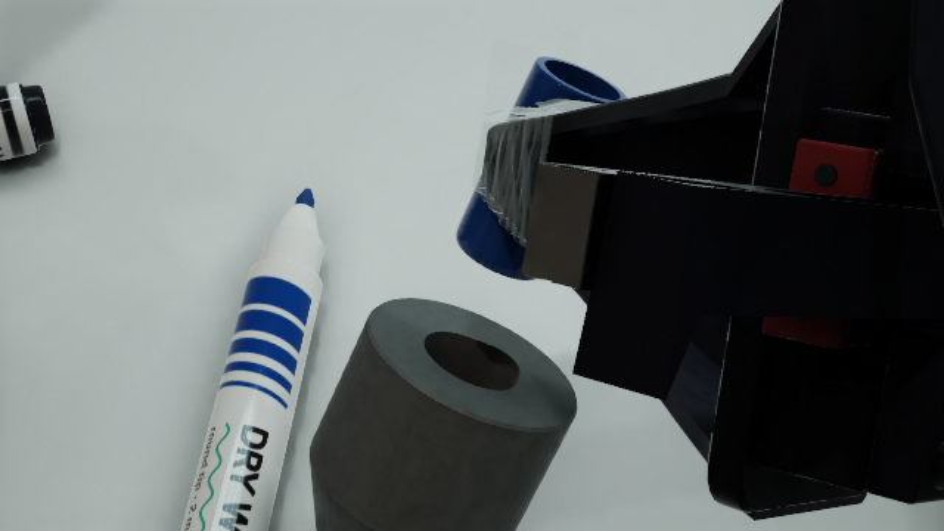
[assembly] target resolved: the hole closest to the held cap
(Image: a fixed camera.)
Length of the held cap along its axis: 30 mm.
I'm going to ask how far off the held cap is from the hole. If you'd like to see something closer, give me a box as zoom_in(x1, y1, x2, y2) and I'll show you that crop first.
zoom_in(280, 0, 780, 500)
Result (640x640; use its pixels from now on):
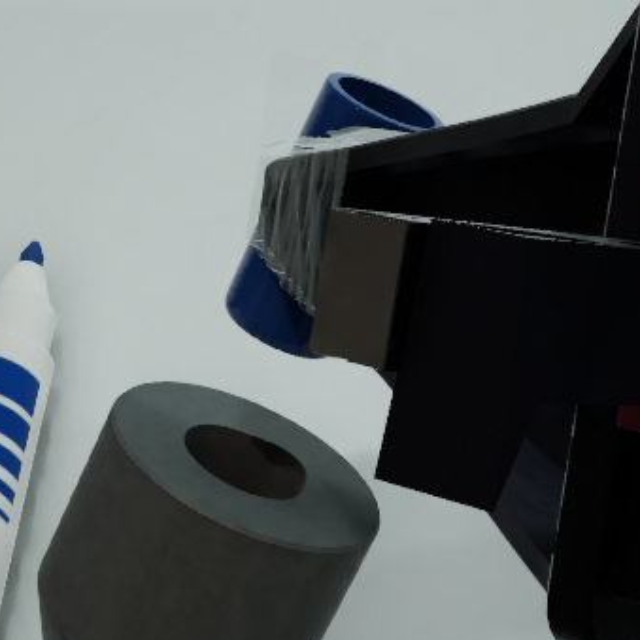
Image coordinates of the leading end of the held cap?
x=283, y=328
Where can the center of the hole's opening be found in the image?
x=248, y=460
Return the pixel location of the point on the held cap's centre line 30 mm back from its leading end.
x=389, y=106
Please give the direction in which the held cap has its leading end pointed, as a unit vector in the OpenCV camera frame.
[-0.40, 0.84, 0.36]
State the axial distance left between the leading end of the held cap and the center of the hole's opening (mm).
19.7 mm
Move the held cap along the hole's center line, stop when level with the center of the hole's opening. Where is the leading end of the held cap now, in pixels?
x=218, y=463
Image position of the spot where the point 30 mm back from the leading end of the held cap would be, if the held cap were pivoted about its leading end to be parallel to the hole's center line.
x=390, y=107
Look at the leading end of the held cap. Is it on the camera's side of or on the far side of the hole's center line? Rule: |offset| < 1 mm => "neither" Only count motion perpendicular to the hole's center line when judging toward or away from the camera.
Camera's side
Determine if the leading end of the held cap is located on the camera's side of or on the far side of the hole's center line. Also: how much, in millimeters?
Camera's side, 4.7 mm
